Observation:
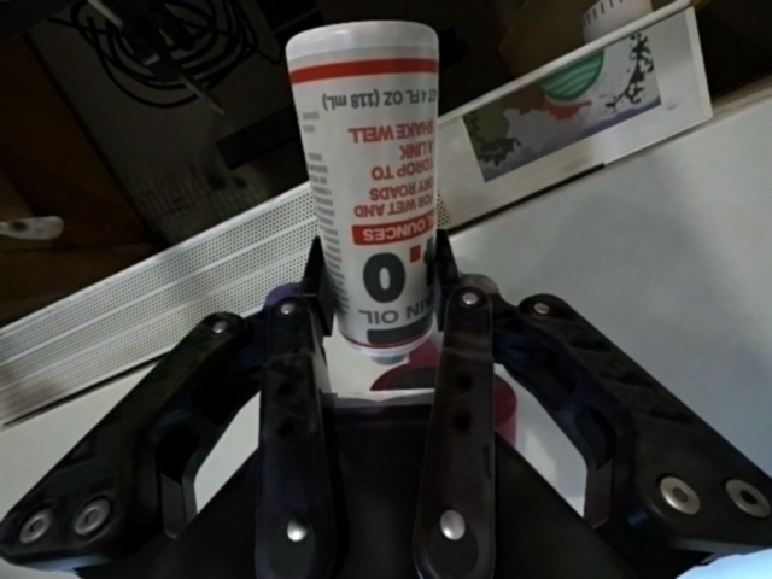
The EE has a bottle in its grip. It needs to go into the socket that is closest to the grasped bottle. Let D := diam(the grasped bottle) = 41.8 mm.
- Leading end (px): [388, 350]
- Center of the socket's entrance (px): [439, 389]
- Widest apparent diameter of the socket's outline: 93 px
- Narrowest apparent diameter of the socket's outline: 48 px
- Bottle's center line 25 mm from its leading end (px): [384, 306]
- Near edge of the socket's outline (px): [445, 416]
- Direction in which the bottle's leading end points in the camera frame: [0.07, 0.85, 0.52]
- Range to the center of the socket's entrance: 15.4 cm
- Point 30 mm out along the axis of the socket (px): [438, 328]
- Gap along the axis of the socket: 0.0196 m
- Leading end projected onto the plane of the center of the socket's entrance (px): [390, 389]
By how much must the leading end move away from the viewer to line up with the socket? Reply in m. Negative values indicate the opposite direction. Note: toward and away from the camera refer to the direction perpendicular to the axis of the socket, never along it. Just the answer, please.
-0.0006
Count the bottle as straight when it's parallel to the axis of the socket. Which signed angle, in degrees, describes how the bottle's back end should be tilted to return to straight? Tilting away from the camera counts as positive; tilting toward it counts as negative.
+20°
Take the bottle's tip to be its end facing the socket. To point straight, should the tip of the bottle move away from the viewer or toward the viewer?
toward
